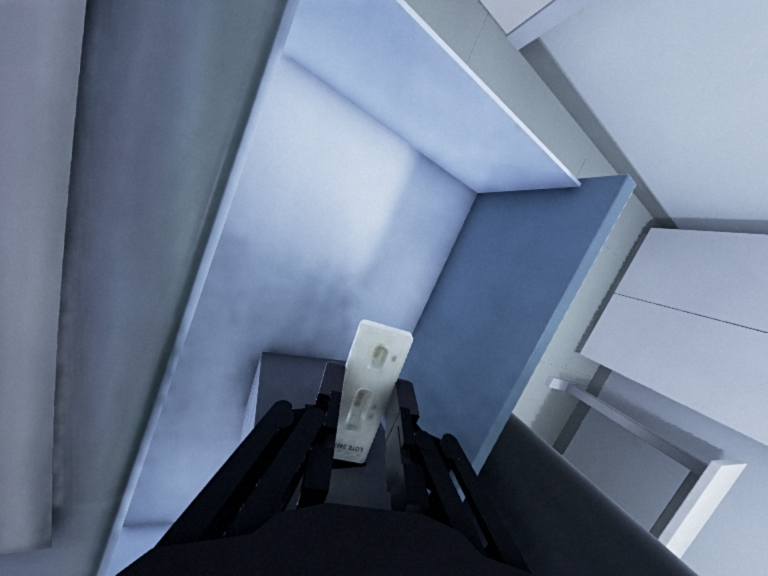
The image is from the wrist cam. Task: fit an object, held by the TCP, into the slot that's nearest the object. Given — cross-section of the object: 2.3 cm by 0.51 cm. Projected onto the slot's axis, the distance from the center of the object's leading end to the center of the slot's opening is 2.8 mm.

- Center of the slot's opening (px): (339, 460)
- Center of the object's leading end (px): (340, 455)
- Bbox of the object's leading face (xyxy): [315, 446, 363, 464]
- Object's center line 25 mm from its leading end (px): (356, 412)
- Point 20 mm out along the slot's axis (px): (352, 425)
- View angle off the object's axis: 43 deg
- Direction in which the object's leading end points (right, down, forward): [-0.32, 0.92, 0.22]
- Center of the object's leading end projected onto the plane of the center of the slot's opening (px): (338, 460)
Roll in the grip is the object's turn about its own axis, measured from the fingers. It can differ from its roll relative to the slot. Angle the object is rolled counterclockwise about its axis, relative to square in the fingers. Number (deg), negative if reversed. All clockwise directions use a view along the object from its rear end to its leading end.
0
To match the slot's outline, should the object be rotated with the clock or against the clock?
against
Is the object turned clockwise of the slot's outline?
Yes.
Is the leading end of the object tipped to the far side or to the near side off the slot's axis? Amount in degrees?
3 deg to the far side
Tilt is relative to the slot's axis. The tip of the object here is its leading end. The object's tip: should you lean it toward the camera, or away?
toward
